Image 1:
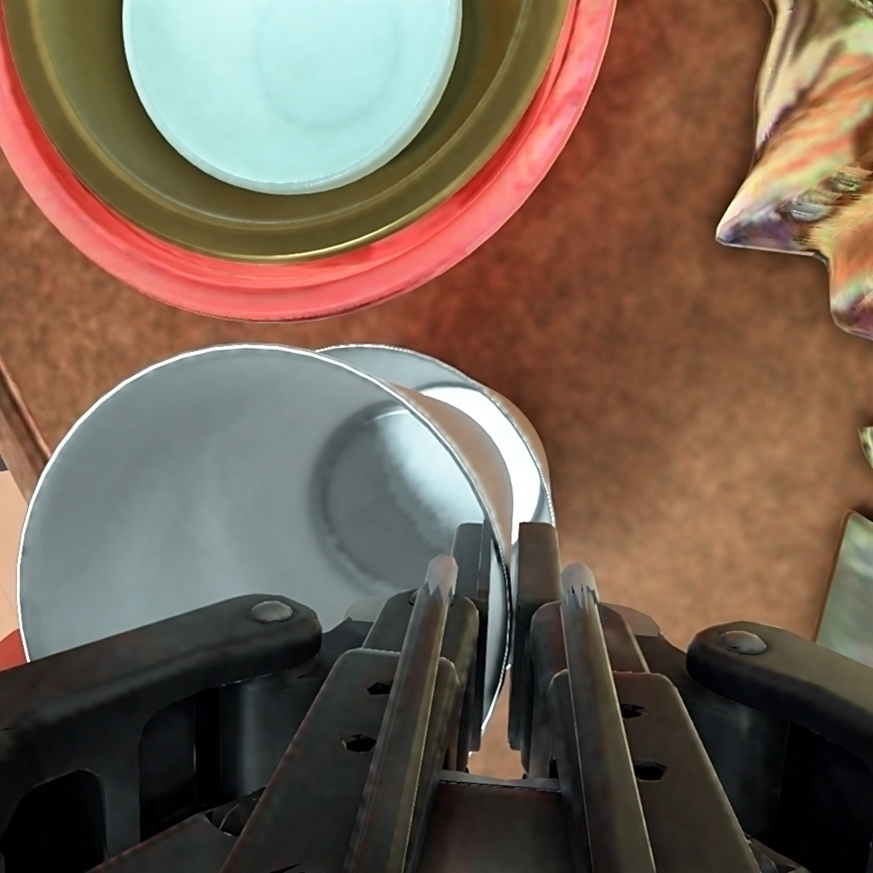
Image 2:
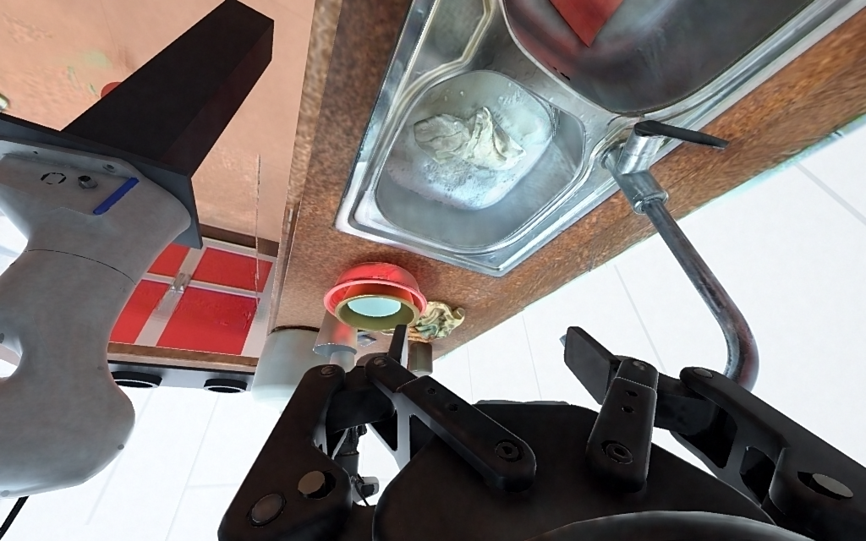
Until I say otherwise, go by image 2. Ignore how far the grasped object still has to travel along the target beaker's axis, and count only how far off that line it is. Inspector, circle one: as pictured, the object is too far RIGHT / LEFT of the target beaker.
Right
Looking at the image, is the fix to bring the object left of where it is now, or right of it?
The fix is to bring it left.
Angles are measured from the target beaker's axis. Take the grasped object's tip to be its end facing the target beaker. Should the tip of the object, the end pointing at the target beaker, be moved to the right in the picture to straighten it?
Yes
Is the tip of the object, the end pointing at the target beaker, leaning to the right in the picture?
No
